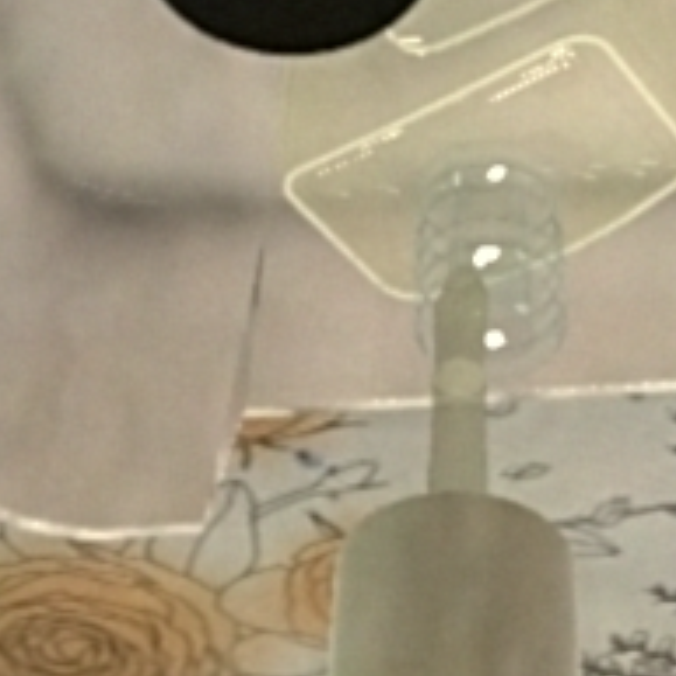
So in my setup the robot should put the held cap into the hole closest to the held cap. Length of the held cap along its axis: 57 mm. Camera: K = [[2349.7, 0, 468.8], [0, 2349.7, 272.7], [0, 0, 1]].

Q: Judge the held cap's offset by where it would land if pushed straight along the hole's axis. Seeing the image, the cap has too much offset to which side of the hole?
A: The left
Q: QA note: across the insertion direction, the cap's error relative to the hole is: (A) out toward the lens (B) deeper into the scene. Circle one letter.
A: A
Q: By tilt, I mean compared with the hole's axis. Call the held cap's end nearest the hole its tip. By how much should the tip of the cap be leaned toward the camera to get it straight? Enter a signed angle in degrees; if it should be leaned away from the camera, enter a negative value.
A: 4°
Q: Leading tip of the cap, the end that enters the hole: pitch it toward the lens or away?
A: Toward the lens
